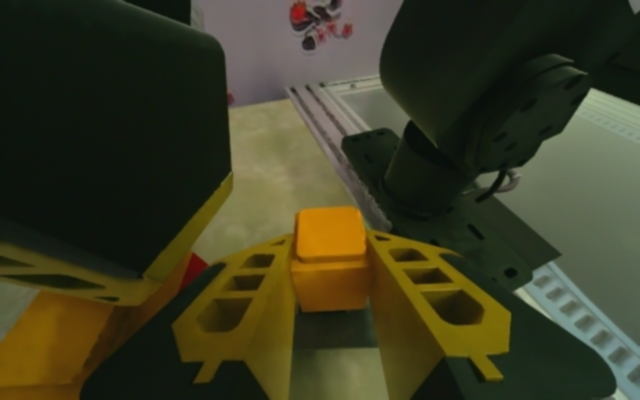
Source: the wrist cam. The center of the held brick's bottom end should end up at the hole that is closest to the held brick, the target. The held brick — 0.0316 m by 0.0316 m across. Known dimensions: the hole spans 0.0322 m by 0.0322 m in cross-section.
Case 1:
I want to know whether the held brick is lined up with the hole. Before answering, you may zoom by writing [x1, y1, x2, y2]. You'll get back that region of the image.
[240, 200, 420, 380]
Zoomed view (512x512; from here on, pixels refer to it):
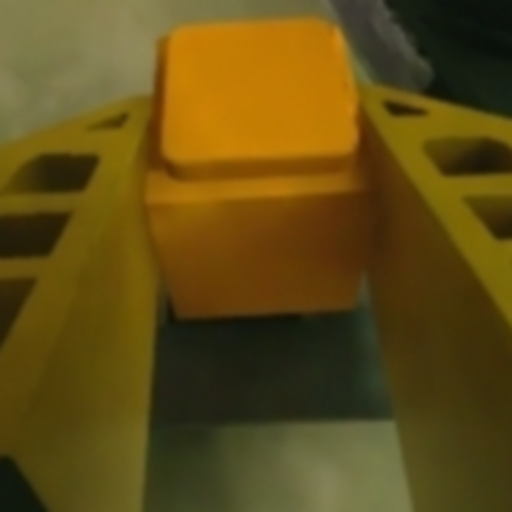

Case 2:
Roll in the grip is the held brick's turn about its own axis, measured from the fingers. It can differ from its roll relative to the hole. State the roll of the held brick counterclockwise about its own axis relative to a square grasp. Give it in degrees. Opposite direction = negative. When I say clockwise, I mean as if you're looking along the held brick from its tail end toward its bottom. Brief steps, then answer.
Across its bottom, its midline runs from x=178, y=233 to x=339, y=224
Square in the fingers, that would run from x=178, y=231 to x=339, y=225
So it's rolled about 1° counterclockwise
So: 1

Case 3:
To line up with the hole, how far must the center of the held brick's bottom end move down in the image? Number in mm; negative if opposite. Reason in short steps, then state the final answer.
Bottom at x=259, y=228, hole at x=235, y=237
Gap along the axis ≈ 13.3 mm
Pushed straight in, it lands at x=254, y=245
Its miss has a component of 8.1 px down in the image
Scale that way ≈ 4.89 px/mm
Offset = 8.1 / 4.89 = 1.7 mm
So: -1.7

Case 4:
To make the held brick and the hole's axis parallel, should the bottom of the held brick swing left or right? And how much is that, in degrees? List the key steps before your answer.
Bottom at x=259, y=228
30 mm back along its center line: x=255, y=135
If it were straight, that would be at x=272, y=173
The difference has a component of 14.9 px left
At about 6.33 px/mm, that's 14.9 / 6.33 = 2.4 mm
Its tail end leans asin(2.4 / 30) = 5° that way, so its bottom points right
So: left, 5 deg

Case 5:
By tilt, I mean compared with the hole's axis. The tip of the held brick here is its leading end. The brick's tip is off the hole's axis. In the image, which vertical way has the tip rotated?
Down

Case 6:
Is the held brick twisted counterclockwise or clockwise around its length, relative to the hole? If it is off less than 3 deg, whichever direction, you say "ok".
ok

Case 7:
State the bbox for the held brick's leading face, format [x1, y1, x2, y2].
[175, 155, 356, 319]

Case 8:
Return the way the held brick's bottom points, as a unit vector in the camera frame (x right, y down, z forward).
[0.05, 0.76, 0.64]

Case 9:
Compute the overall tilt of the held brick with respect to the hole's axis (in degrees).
13 deg
